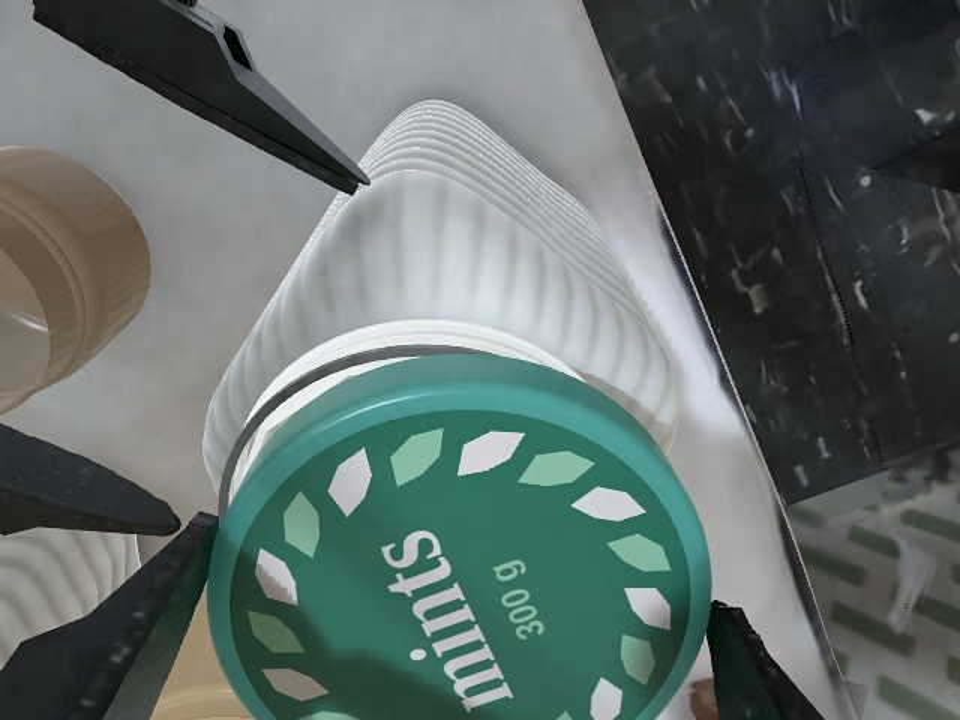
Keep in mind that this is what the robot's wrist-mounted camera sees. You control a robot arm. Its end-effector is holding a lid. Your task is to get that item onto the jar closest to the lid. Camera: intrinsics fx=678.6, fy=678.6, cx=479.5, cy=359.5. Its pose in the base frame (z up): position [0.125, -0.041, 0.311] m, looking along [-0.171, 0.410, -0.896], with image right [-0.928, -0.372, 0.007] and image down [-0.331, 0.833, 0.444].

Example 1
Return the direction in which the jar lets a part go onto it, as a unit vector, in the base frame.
[0.00, 0.00, -1.00]

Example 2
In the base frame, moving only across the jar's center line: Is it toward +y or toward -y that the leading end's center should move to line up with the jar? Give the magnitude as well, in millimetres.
3 mm +y

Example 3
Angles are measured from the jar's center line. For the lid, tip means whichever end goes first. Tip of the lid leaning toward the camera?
No

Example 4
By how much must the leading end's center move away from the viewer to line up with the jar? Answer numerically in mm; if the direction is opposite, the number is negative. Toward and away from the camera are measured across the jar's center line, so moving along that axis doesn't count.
1

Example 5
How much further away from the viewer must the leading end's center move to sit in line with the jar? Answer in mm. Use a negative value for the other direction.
1

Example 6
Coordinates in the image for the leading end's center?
[462, 573]

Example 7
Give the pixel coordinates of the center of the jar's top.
[429, 536]

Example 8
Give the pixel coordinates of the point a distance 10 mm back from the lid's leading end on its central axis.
[463, 609]

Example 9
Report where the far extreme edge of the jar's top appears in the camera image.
[424, 680]

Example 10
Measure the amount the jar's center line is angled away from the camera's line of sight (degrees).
41

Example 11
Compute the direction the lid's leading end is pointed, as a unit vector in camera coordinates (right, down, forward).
[-0.05, -0.33, 0.94]

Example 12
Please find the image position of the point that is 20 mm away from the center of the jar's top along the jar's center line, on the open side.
[423, 612]

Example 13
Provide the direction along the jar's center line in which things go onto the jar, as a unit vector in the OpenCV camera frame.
[-0.01, -0.44, 0.90]

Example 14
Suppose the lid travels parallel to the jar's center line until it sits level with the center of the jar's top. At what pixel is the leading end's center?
[463, 534]
